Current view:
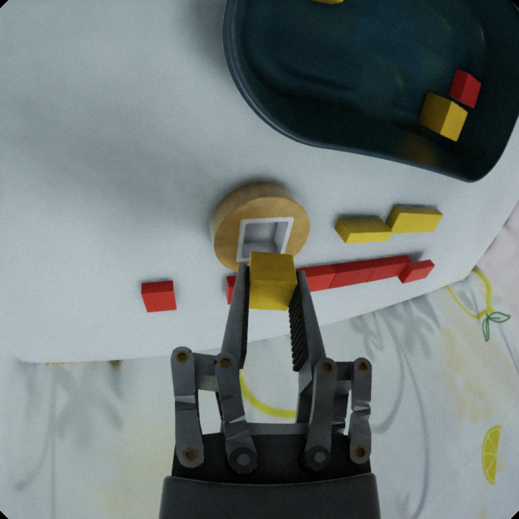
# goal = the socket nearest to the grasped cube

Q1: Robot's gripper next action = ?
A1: Tilt the grasped cube's tail end 13.4 degrees right and 8.1 degrees farther from the camera, pivoting on its leading end. Shift the grasped cube 4.6 mm right and 9.9 mm closer to the camera. Then slide it straight in.
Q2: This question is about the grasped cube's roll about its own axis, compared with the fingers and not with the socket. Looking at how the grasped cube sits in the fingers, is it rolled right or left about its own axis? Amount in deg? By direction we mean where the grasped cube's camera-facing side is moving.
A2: left, 1.0 degrees
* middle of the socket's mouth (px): (264, 240)
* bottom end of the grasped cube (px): (268, 267)
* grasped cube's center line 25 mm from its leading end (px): (270, 295)
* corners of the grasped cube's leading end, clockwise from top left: (250, 249), (293, 253), (284, 283), (246, 280)
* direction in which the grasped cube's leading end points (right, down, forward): [-0.01, -0.68, 0.73]
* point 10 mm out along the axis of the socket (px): (268, 249)
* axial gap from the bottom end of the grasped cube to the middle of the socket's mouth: 17.0 mm
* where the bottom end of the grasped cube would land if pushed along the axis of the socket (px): (262, 251)
